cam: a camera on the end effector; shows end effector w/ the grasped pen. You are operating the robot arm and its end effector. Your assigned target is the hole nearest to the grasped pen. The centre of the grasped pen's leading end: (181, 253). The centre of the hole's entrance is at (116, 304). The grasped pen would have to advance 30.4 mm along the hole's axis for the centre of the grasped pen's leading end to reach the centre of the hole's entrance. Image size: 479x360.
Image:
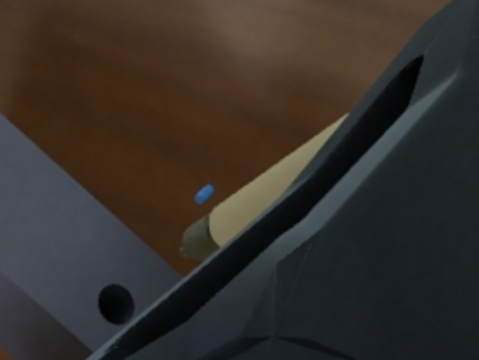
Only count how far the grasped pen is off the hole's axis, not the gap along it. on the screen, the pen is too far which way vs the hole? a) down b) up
b
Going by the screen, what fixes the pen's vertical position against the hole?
Bring it lower
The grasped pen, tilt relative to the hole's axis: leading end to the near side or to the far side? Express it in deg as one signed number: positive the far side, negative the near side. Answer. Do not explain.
6
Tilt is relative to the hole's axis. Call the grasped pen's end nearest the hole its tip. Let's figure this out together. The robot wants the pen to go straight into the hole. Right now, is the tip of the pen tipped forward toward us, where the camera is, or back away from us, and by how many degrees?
Back away from us, 6 degrees.
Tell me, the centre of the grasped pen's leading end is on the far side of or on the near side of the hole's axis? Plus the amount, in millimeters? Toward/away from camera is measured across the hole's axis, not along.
1 mm to the near side
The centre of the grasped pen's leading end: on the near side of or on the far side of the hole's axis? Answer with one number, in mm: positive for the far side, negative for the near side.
-1
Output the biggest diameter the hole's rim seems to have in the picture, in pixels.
42
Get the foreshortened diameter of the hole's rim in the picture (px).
35
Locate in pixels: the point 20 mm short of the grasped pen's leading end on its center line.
(230, 221)
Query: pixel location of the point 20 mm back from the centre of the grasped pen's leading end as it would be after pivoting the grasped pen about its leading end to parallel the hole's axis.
(237, 216)
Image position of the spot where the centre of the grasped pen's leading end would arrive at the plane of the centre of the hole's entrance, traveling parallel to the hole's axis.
(109, 300)
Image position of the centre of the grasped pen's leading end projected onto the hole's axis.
(188, 257)
